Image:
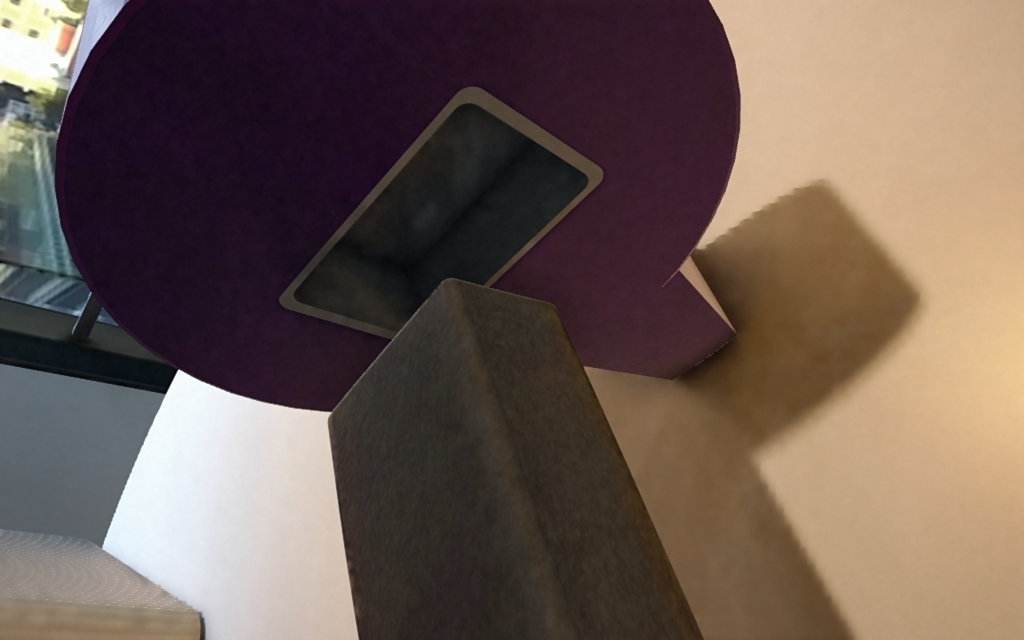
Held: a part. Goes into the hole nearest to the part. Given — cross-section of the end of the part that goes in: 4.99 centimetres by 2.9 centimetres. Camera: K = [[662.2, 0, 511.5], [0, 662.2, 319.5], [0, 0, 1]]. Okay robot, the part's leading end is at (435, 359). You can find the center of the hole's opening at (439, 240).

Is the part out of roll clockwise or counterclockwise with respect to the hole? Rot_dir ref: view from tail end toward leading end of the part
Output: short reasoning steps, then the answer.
Across its leading end, its midline runs from (376, 348) to (487, 368)
Matched to the hole, that would run from (380, 343) to (483, 372)
So it's rolled about 6° counterclockwise
=> counterclockwise
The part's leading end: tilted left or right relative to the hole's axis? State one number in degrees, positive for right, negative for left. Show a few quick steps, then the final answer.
Leading end at (435, 359)
50 mm back along its center line: (501, 596)
If it were straight, that would be at (495, 598)
The difference has a component of 7.1 px right
At about 6.04 px/mm, that's 7.1 / 6.04 = 1.2 mm
Its tail end leans asin(1.2 / 50) = 1° that way, so its leading end points left
=> -1
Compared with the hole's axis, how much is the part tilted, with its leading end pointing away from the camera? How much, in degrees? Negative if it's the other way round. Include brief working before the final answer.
Leading end at (435, 359)
50 mm back along its center line: (501, 596)
If it were straight, that would be at (495, 598)
The difference has a component of 0.1 px away from the camera
At about 1.62 px/mm, that's 0.1 / 1.62 = 0.1 mm
Its tail end leans asin(0.1 / 50) = 0° that way
=> 0
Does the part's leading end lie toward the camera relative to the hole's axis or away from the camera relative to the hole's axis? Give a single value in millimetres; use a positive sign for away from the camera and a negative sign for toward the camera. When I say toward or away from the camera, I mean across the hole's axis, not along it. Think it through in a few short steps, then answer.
Leading end at (435, 359), hole at (439, 240)
Gap along the axis ≈ 13.6 mm
Pushed straight in, it lands at (423, 310)
Its miss has a component of 64.0 px away from the camera
Scale that way ≈ 3.15 px/mm
Offset = 64.0 / 3.15 = 20.3 mm
=> +20.3
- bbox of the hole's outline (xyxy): [288, 92, 594, 341]
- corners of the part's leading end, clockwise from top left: (440, 267), (554, 299), (432, 427), (323, 415)
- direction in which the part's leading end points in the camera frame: [-0.29, -0.76, 0.58]
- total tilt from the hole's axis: 1°
